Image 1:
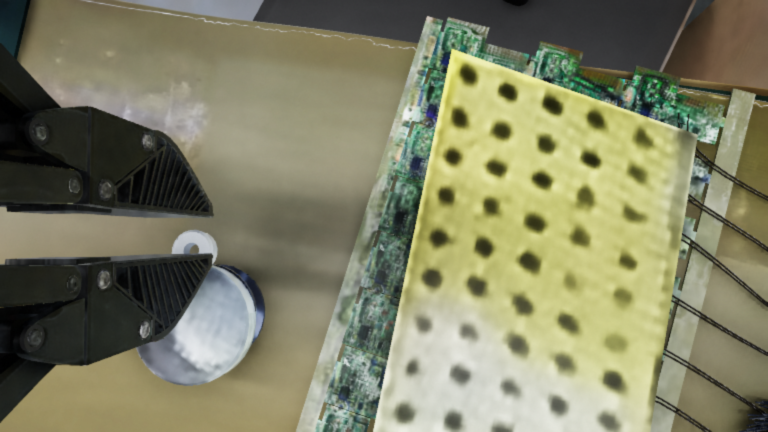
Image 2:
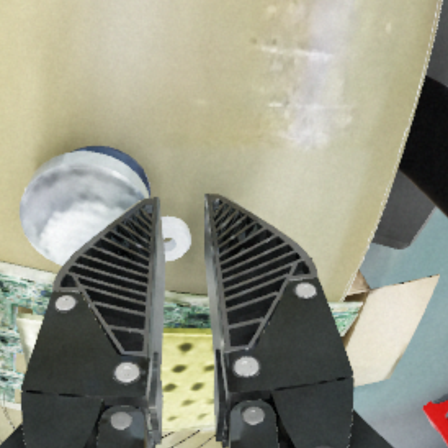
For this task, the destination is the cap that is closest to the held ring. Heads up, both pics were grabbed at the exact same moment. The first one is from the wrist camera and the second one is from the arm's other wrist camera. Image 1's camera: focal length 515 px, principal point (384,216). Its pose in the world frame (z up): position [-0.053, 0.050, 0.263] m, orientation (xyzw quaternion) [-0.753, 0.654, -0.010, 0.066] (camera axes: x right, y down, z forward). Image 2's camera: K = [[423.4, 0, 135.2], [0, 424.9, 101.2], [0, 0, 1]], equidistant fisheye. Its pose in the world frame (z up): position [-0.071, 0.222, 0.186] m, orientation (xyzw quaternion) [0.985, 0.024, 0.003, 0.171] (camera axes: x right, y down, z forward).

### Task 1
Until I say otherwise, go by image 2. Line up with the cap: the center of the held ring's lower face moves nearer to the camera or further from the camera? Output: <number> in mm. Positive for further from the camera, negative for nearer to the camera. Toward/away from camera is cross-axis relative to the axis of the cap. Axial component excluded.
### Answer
-0.2
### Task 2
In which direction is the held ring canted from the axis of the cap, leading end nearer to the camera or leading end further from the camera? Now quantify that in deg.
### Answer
further, 1°
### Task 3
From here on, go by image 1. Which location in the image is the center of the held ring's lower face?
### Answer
(197,251)
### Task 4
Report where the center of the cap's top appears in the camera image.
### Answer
(188,324)
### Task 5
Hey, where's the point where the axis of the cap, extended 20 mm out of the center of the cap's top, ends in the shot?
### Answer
(163,329)
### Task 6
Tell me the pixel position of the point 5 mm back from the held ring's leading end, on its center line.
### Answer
(191,250)
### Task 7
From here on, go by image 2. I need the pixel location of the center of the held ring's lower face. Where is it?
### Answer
(165,235)
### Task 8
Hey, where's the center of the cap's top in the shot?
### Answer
(84,223)
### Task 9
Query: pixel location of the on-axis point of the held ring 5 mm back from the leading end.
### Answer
(167,244)
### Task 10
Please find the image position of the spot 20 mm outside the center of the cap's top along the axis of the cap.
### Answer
(77,261)
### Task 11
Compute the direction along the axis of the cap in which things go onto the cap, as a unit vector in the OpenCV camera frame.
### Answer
[0.00, -0.34, 0.94]
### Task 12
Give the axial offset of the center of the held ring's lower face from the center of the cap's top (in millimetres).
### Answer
4.7 mm
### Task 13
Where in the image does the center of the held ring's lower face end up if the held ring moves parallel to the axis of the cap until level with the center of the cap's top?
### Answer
(164,227)
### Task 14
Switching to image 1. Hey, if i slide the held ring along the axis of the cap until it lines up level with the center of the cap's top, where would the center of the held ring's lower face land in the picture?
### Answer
(202,252)
